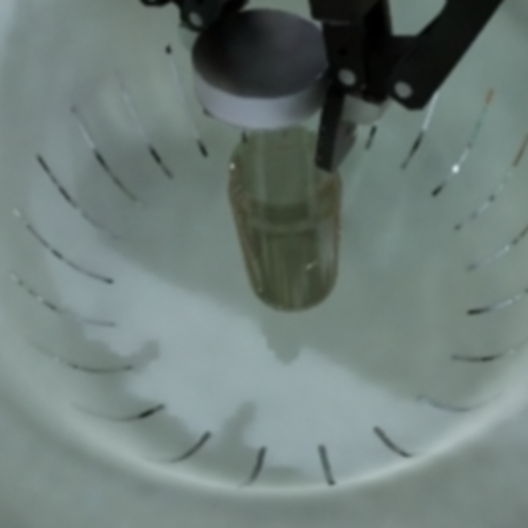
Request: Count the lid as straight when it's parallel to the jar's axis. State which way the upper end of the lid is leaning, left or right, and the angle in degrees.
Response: Right, 4 degrees
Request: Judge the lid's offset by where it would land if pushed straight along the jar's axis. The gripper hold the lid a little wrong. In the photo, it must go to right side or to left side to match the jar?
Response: Right side
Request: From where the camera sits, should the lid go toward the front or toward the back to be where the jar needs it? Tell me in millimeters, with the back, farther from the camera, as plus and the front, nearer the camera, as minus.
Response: -8.1 mm
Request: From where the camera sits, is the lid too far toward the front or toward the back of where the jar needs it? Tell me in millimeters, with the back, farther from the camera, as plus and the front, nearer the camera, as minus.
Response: +8.1 mm
